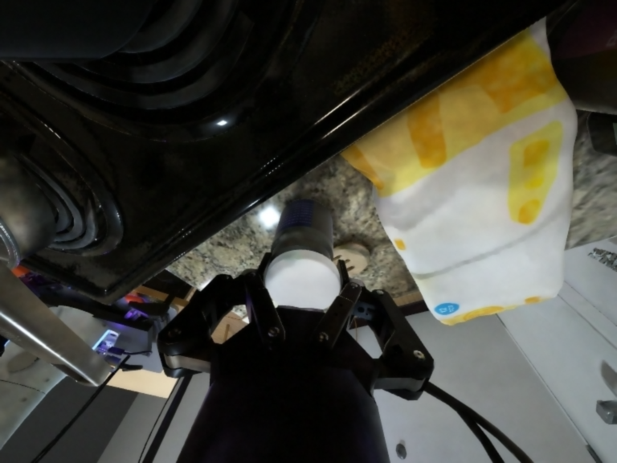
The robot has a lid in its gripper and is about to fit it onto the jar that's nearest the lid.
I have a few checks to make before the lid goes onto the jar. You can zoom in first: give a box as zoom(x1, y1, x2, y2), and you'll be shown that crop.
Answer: zoom(260, 210, 380, 330)
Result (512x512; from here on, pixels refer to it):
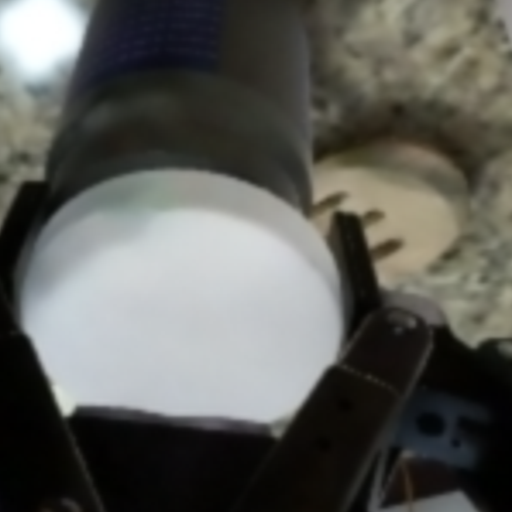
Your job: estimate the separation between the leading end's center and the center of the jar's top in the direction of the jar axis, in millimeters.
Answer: 11.3
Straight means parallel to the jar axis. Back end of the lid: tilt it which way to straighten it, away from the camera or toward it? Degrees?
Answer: Away from the camera, 7°
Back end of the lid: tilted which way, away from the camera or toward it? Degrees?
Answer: Toward the camera, 7°
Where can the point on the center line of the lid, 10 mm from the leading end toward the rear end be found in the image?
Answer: [179, 329]
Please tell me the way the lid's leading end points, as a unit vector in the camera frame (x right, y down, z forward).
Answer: [0.06, -0.51, 0.86]
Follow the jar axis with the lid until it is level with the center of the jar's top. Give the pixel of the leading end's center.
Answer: [189, 252]
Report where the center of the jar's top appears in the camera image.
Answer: [170, 250]
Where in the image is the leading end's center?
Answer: [184, 293]
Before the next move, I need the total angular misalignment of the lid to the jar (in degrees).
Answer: 7
